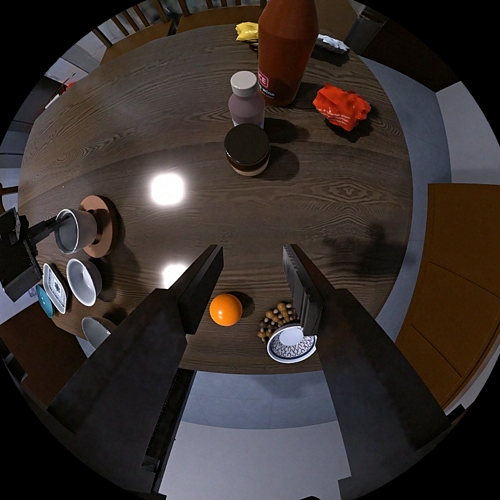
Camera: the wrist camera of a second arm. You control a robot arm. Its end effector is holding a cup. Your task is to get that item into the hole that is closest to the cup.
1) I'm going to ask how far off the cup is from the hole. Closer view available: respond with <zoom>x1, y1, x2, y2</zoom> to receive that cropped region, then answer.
<zoom>40, 180, 140, 280</zoom>
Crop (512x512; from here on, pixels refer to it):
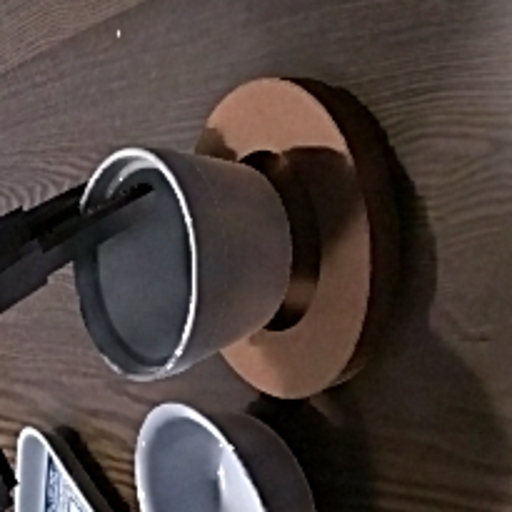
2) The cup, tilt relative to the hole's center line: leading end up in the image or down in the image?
Down
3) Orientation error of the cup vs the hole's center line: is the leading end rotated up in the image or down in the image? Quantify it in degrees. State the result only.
3° down
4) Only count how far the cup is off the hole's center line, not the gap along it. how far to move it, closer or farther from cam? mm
closer, 4.4 mm
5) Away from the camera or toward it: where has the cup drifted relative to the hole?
Away from it
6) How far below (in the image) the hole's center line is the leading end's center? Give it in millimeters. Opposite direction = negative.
0.6
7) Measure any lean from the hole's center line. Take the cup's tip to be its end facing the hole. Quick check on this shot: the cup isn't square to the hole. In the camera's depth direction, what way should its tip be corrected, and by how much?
Toward the camera, 8°
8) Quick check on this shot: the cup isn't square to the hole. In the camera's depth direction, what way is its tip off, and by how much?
Away from the camera, 8°
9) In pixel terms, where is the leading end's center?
(238, 249)
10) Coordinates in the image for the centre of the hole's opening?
(265, 241)
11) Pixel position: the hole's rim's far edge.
(217, 252)
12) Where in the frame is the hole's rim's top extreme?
(254, 151)
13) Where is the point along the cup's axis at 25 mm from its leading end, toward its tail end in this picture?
(199, 255)
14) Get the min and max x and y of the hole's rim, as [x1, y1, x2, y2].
[216, 150, 321, 331]
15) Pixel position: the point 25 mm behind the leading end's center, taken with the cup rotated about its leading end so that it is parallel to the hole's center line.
(195, 259)
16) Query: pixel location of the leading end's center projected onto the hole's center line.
(243, 246)
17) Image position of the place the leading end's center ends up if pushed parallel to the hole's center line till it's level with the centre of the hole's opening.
(259, 244)
